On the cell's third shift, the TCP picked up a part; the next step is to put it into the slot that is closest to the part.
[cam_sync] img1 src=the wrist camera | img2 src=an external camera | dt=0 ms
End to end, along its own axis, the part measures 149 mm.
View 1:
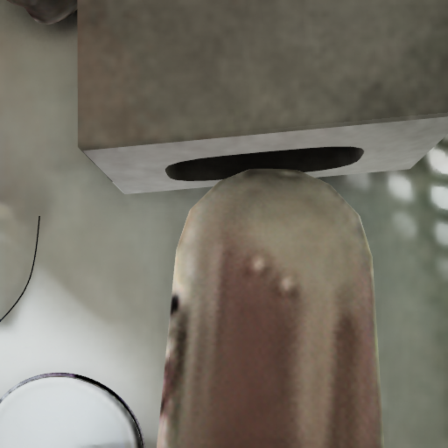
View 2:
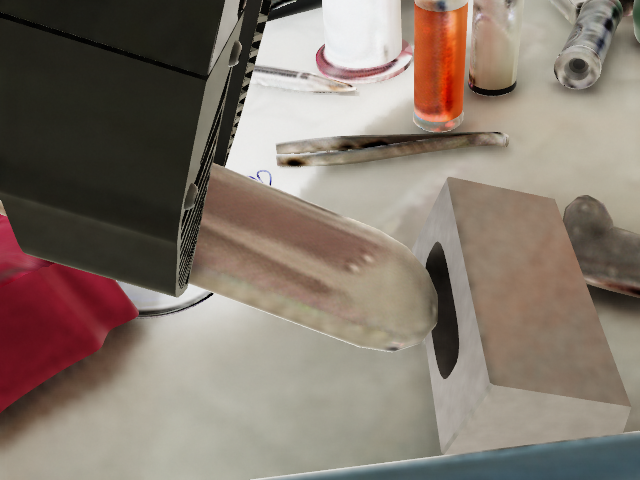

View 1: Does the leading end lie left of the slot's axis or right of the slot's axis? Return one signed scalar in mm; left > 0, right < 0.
-1.8
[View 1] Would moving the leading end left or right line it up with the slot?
left
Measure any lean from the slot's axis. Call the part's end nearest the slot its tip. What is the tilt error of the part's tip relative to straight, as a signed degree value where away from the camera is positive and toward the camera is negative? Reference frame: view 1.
+9°
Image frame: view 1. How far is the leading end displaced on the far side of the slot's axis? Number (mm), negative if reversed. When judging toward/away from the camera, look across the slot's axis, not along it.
-0.1
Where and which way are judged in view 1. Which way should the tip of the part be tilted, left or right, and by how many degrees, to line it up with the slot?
Left, 6 degrees
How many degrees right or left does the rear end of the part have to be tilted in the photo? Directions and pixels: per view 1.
6° right.
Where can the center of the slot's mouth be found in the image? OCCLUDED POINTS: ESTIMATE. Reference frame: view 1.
(263,165)
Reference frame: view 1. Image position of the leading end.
(273,172)
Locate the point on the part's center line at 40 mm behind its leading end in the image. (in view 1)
(269,401)
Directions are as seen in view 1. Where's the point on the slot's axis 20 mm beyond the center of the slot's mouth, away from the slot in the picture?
(274,270)
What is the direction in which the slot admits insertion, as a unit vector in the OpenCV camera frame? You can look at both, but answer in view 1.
[-0.08, -0.97, 0.22]
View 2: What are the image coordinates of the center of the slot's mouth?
(440,306)
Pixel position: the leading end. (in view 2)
(434,310)
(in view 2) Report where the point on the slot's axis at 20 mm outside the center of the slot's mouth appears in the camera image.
(357,291)
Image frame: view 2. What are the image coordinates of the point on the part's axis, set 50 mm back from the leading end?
(228,229)
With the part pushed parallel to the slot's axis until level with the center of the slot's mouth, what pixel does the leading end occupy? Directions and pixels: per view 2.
(441,311)
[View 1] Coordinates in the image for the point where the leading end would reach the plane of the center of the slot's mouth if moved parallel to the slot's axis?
(272,163)
